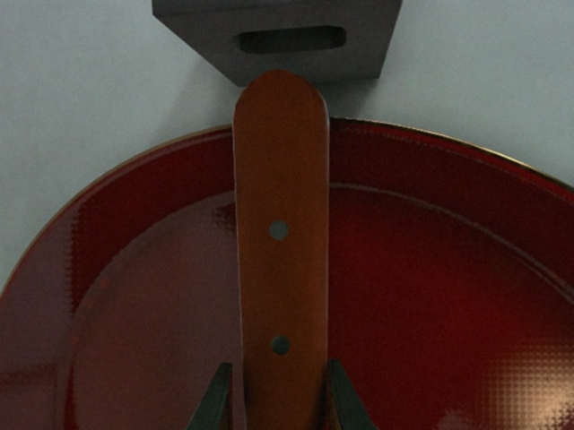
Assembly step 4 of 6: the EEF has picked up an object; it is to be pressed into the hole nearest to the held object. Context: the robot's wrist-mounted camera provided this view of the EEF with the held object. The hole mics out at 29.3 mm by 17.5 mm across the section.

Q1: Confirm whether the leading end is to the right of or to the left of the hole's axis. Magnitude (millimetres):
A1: 2.8 mm left

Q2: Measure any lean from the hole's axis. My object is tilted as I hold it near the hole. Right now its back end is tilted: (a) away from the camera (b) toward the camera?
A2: b

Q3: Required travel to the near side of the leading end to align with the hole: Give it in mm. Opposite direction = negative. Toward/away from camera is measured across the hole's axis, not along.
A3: 7.7

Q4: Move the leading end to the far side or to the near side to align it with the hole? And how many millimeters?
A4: 7.7 mm to the near side

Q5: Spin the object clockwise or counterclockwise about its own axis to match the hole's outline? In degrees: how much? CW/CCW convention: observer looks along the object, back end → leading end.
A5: 0 deg

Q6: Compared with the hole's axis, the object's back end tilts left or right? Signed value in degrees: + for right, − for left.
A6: 0

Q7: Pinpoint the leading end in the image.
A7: [280, 78]

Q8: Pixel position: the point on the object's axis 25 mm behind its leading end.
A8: [282, 166]

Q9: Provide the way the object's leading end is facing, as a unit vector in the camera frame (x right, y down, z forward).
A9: [-0.02, -1.00, 0.00]

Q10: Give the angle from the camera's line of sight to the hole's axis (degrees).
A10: 71

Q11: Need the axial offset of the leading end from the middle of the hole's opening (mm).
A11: 7.5

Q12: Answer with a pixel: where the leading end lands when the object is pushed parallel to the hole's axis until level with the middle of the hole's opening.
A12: [280, 51]
